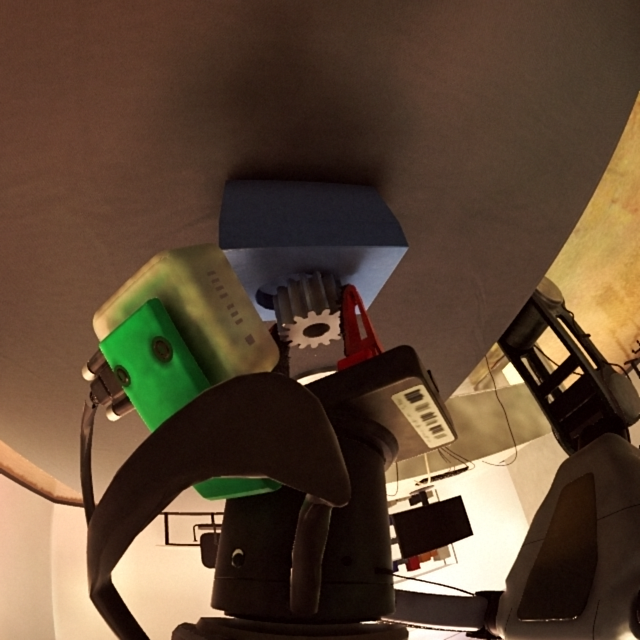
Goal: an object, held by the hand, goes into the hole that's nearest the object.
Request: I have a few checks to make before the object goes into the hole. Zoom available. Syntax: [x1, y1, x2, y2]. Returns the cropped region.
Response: [240, 180, 430, 370]
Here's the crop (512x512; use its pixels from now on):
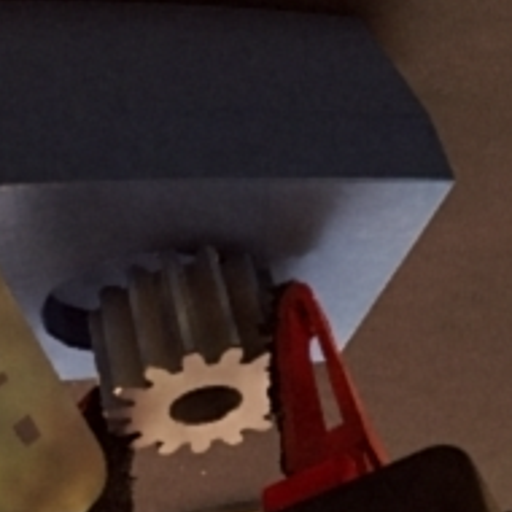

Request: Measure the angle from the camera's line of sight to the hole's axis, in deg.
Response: 60

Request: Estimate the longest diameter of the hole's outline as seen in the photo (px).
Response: 195

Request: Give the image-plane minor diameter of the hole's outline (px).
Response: 97

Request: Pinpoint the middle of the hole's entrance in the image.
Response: (138, 307)

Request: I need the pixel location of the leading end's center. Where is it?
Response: (183, 308)

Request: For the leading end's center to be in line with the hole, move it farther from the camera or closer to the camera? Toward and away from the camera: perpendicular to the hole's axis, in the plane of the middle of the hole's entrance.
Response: Farther

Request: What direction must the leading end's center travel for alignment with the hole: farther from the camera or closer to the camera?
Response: Farther

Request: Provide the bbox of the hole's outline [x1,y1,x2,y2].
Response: [40, 252, 234, 353]

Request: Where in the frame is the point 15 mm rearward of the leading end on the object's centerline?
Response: (196, 364)

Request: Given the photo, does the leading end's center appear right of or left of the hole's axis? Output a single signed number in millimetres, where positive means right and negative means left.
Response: 10.0

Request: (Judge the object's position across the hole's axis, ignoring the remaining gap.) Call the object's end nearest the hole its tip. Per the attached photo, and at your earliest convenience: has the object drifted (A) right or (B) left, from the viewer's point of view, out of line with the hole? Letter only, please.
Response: A

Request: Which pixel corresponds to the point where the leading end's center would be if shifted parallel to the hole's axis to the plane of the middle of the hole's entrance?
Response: (180, 293)

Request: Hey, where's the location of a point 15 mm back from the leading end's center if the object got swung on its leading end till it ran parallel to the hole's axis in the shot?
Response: (194, 368)

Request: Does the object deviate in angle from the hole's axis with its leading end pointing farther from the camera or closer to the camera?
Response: Farther

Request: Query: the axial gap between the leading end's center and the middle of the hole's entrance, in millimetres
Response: 3.9
